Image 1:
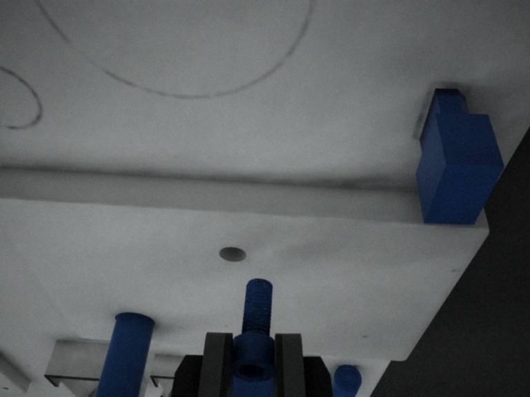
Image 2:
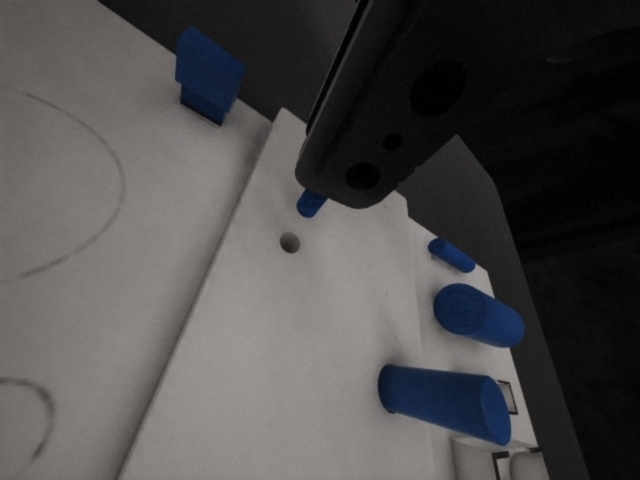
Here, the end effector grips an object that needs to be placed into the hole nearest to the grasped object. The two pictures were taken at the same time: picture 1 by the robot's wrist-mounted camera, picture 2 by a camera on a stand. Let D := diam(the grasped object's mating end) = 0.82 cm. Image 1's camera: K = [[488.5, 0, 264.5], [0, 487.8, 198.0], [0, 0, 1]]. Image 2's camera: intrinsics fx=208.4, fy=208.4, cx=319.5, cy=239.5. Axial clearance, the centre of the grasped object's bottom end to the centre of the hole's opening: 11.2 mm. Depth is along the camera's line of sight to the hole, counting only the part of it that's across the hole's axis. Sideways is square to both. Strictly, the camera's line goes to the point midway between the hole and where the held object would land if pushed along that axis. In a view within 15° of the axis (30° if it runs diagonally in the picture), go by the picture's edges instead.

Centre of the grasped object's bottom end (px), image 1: (259, 285)
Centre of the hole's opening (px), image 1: (232, 254)
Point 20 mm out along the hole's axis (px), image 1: (225, 311)
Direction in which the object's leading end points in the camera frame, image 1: [0.06, -0.67, 0.74]
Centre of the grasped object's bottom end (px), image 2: (305, 209)
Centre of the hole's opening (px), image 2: (290, 242)
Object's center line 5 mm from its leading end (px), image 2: (310, 201)
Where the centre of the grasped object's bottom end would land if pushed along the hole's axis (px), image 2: (292, 221)
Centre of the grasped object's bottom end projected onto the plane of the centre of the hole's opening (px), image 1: (262, 254)
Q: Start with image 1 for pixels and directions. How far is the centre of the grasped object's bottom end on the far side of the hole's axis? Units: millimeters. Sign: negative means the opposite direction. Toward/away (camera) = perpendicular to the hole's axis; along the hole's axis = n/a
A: -2.2
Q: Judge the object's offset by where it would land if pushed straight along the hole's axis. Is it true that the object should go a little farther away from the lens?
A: Yes
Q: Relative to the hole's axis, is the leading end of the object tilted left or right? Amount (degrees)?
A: 0 degrees
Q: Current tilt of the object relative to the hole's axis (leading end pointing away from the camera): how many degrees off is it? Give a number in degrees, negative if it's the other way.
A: 10
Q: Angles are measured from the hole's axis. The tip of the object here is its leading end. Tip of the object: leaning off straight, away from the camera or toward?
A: Away
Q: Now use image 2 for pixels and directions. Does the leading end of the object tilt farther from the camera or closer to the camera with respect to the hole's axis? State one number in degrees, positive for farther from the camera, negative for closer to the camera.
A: 5
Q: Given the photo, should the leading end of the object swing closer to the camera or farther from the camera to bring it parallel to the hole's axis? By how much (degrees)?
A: 5 degrees closer
